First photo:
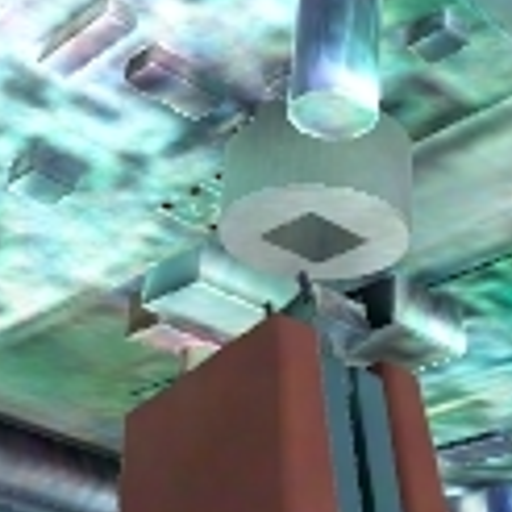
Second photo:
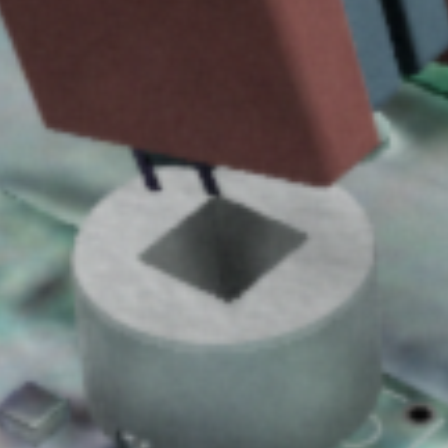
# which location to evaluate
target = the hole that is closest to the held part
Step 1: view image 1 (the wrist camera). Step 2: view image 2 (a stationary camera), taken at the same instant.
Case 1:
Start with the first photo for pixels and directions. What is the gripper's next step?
Swing the held part's tail end 12° left and 16° away from the camera, pivoting on its leading end. Then guide it straight in.
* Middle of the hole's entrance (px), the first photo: (314, 239)
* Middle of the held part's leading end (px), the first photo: (311, 300)
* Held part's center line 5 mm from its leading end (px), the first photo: (321, 345)
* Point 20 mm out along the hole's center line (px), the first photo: (305, 456)
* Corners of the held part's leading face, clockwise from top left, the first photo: (263, 305), (303, 269), (359, 295), (318, 329)
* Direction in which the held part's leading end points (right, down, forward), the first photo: [-0.20, -0.65, 0.73]
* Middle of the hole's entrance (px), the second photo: (223, 247)
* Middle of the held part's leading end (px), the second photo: (219, 163)
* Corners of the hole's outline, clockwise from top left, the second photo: (133, 258), (216, 193), (312, 236), (230, 303)
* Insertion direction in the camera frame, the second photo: [0.12, 0.82, 0.56]
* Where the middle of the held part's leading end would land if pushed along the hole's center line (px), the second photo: (225, 247)
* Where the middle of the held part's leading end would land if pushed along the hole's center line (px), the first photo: (314, 239)
